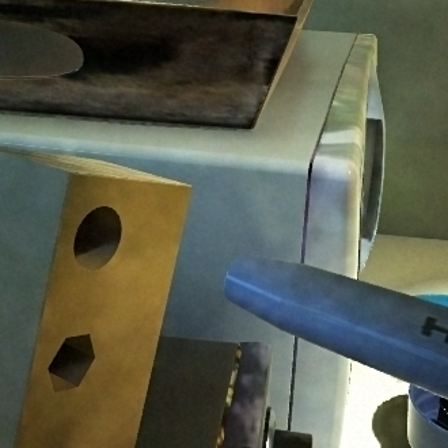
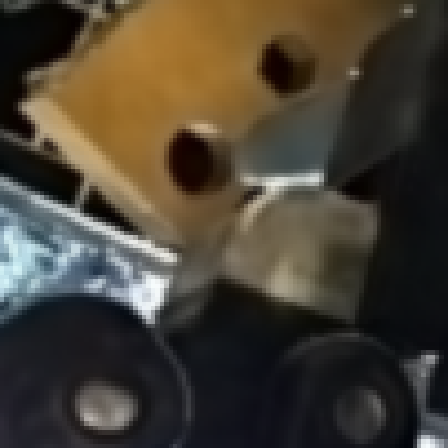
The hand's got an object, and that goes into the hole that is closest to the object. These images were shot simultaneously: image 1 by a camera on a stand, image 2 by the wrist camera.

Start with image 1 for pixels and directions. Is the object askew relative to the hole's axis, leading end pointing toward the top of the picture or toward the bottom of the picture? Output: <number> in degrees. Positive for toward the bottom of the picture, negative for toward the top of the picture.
-0.3

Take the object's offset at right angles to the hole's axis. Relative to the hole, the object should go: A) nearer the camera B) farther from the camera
A

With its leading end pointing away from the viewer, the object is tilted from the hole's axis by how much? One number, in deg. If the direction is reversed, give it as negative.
-3.7

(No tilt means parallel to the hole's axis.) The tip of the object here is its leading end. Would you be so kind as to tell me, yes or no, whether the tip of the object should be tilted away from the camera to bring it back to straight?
Yes

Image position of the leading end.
(236, 277)

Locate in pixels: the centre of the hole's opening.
(98, 238)

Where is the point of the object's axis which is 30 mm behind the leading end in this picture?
(391, 332)

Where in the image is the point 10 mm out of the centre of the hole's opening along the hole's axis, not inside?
(135, 251)

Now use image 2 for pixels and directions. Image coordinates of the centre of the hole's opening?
(200, 160)

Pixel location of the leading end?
(256, 157)

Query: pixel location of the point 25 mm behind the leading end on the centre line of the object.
(316, 141)

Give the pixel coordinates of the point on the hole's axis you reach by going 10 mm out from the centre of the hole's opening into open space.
(218, 159)

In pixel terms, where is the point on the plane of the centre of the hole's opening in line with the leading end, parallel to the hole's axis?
(191, 162)

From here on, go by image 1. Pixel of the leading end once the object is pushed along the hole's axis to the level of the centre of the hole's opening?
(103, 231)
